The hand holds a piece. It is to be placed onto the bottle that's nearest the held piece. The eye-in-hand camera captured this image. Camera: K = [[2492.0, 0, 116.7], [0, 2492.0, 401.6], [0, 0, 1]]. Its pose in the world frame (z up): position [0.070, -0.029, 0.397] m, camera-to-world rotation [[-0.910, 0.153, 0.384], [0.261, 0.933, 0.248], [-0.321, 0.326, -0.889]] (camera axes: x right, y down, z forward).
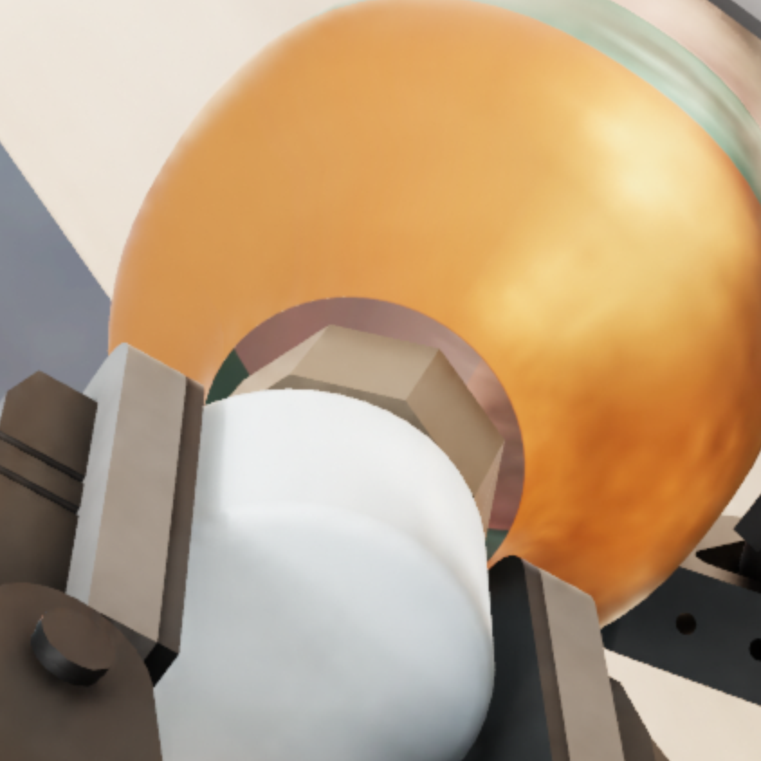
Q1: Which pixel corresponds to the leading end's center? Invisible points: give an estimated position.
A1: (292, 546)

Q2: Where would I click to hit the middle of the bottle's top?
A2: (325, 518)

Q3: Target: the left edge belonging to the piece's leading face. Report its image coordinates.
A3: (102, 548)

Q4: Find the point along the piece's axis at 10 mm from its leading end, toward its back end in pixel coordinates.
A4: (289, 623)

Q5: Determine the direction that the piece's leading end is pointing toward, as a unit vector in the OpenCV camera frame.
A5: [0.08, -0.52, 0.85]

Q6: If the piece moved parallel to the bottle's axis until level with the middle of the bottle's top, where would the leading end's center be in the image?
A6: (313, 515)

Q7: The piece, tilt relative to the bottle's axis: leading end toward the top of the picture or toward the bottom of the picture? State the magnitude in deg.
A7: 11° up

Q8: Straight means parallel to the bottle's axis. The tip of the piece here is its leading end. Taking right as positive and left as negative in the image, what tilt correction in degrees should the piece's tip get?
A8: 14°

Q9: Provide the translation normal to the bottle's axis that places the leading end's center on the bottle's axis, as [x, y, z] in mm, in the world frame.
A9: [-0.9, 0.4, 0.0]

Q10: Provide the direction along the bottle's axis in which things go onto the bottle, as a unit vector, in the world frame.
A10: [0.00, 0.00, -1.00]

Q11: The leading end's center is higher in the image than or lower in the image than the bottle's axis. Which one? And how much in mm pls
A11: 0 mm

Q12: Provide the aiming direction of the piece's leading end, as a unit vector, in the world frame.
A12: [0.17, -0.25, -0.95]

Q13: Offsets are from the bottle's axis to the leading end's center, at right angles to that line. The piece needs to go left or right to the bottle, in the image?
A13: Right

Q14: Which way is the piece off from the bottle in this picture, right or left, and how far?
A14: Left, 1 mm
